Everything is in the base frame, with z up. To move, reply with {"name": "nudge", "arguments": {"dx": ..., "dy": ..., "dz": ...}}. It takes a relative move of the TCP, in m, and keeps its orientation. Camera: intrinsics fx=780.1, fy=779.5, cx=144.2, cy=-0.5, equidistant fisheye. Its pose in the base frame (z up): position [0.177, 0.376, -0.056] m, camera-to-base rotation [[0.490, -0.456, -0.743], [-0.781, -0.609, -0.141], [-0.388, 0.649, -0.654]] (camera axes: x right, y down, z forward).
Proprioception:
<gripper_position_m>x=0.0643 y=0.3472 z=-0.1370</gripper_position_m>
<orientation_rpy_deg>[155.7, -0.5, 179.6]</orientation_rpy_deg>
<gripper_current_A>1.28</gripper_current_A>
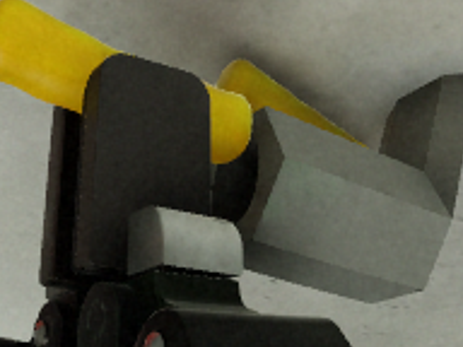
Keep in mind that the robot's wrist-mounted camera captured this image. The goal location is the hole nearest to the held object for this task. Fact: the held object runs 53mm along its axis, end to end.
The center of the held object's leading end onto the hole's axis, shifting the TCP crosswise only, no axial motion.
{"name": "nudge", "arguments": {"dx": -0.0033, "dy": -0.0025, "dz": 0.0082}}
